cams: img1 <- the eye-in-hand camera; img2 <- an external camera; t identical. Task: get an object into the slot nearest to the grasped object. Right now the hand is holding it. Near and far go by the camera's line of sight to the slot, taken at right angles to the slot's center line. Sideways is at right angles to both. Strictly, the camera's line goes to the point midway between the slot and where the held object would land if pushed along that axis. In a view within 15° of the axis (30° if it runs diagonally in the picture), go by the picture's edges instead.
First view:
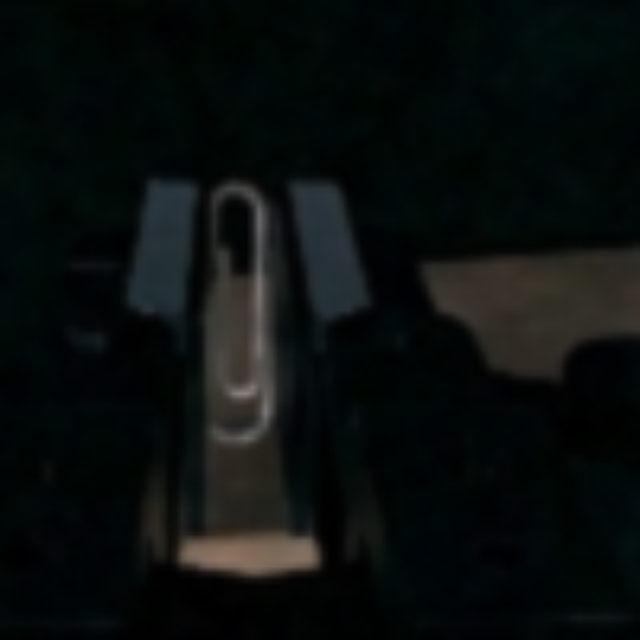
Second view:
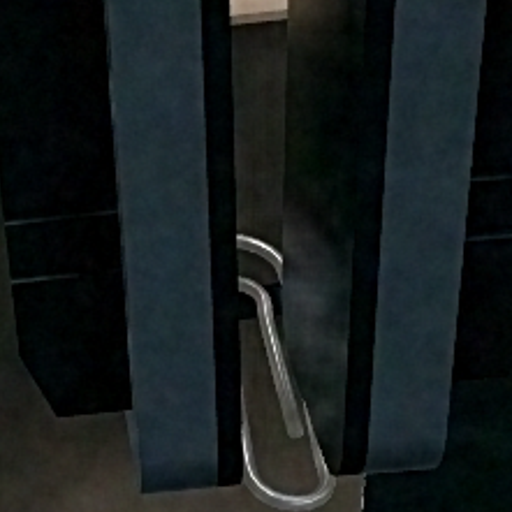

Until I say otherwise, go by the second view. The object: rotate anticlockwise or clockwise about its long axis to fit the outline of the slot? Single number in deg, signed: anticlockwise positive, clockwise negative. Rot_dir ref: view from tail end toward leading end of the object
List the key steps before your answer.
Across its leading end, its midline runs from [194, 233] to [272, 239]
Matched to the slot, that would run from [193, 238] to [273, 234]
So it's rolled about 9° clockwise
Answer: 9
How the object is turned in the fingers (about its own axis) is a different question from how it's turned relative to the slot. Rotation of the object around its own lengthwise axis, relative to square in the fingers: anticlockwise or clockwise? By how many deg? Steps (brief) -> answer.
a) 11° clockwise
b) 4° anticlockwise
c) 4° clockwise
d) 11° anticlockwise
Across its leading end, its midline runs from [194, 233] to [272, 239]
Square in the fingers, that would run from [193, 239] to [273, 233]
So it's rolled about 11° clockwise
Answer: a
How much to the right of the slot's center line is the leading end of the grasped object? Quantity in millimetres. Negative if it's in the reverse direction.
3.3
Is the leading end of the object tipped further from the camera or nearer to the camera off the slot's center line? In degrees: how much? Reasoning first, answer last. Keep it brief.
If it were straight, the object would be seen about 32° from end-on
It's seen about 40° from end-on
Its tail end leans 40 - 32 = 8° further from the camera, so its leading end points nearer to the camera
Answer: Nearer, 8°
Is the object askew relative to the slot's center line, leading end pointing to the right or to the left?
Right
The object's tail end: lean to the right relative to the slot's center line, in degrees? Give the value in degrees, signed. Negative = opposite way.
-10
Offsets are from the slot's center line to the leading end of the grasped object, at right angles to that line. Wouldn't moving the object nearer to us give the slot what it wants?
No
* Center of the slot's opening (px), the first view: [240, 425]
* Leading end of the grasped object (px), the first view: [234, 443]
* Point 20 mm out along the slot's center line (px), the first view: [225, 264]
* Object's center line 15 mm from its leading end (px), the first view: [238, 311]
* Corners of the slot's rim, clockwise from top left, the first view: [196, 423], [284, 416], [284, 427], [195, 433]
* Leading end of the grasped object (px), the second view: [233, 236]
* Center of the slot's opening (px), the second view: [222, 306]
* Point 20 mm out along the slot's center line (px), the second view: [286, 444]
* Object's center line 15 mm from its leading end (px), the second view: [258, 364]
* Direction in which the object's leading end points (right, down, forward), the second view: [-0.02, -0.69, 0.72]
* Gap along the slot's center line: 1.4 mm
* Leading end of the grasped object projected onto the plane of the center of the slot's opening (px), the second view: [228, 228]
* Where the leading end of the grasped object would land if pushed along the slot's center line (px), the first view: [235, 455]
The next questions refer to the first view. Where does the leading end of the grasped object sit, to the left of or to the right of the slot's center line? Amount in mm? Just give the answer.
Left, 0.9 mm
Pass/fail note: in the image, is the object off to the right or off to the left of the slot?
Off to the left
